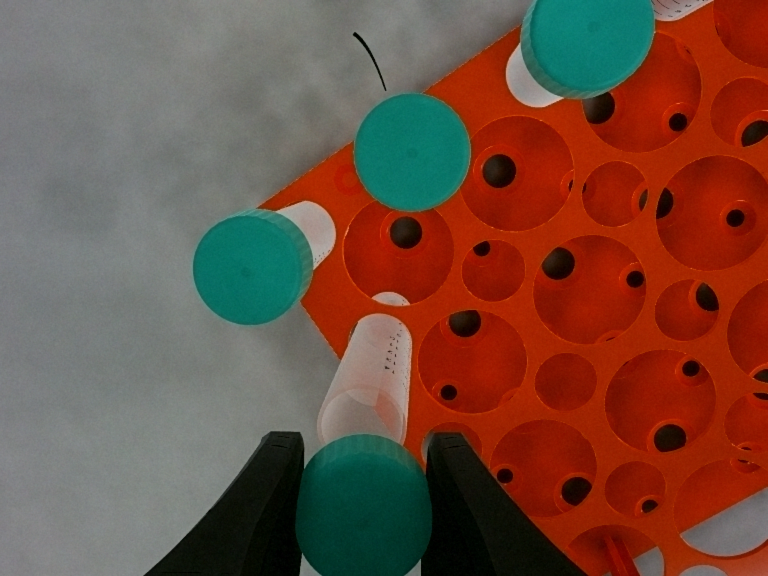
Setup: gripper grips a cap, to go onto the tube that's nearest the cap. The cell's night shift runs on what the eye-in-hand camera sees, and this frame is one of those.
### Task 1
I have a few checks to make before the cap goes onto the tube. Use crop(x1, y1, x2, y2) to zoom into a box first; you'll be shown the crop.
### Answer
crop(150, 256, 470, 576)
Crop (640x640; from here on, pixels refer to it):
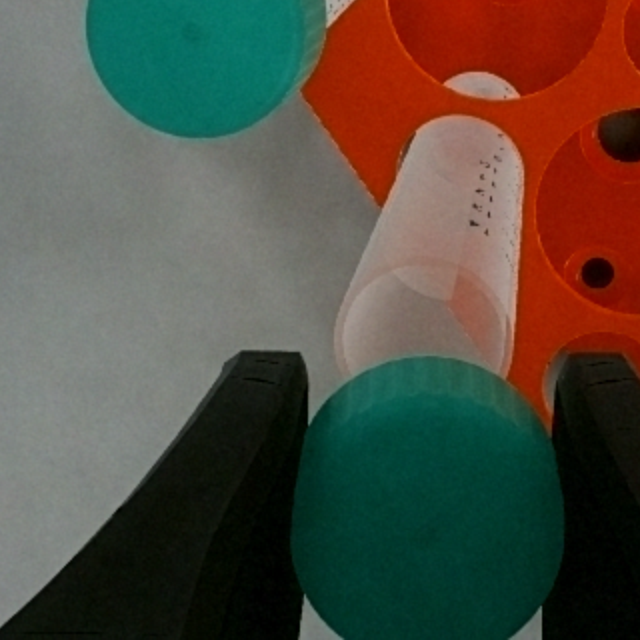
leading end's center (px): [426, 485]
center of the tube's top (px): [423, 343]
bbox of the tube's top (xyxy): [333, 256, 513, 427]
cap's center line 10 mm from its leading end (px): [428, 532]
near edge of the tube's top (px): [443, 258]
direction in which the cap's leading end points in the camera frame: [-0.04, -0.04, 1.00]
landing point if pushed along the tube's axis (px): [448, 384]
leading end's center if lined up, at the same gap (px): [396, 438]

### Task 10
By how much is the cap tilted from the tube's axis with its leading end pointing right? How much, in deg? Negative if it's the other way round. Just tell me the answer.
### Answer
-5

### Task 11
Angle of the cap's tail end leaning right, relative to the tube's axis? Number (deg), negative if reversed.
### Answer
5

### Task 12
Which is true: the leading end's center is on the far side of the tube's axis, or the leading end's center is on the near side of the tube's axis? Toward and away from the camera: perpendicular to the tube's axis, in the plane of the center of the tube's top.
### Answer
far side

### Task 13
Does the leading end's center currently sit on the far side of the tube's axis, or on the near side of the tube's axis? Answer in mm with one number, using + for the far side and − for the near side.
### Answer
3.3

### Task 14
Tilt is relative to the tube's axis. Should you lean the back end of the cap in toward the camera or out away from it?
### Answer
away

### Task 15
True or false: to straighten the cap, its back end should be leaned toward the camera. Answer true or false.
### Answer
false
